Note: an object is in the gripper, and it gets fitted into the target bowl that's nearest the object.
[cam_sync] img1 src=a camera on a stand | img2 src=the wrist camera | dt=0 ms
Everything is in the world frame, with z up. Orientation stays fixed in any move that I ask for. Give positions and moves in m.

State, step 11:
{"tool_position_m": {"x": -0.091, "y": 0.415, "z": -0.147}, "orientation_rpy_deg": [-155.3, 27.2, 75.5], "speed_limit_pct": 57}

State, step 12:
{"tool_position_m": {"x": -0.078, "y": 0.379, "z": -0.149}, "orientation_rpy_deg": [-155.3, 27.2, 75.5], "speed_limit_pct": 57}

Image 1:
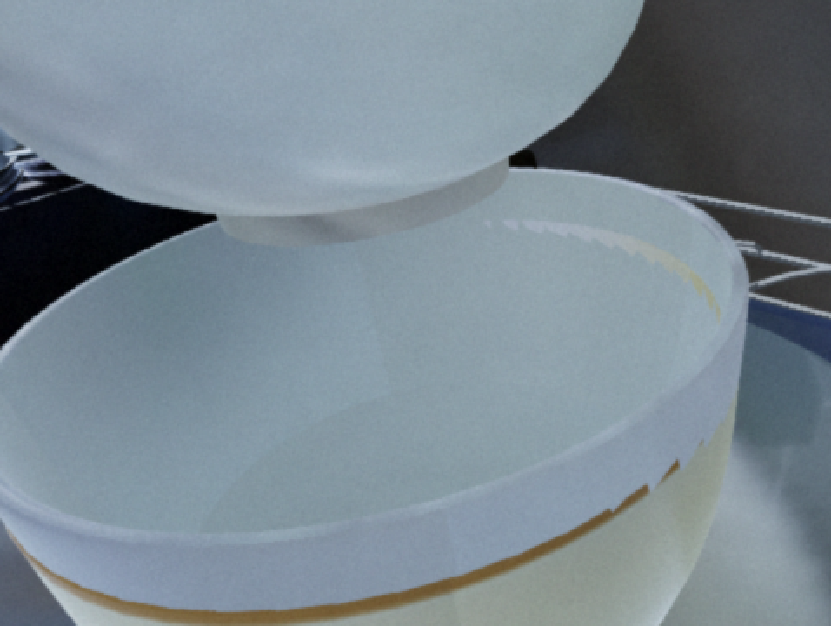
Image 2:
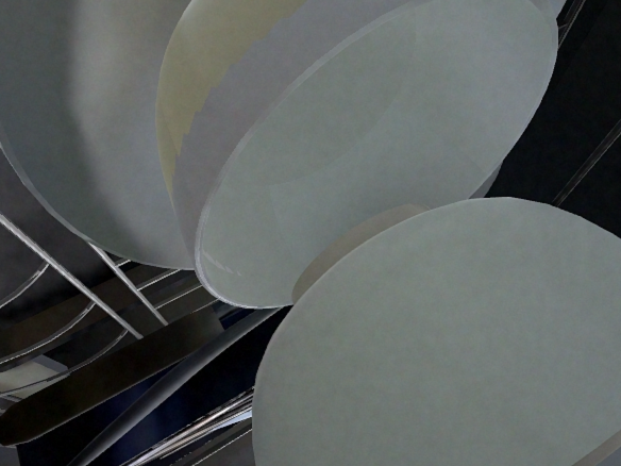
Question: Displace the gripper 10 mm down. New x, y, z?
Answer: {"x": -0.078, "y": 0.379, "z": -0.159}
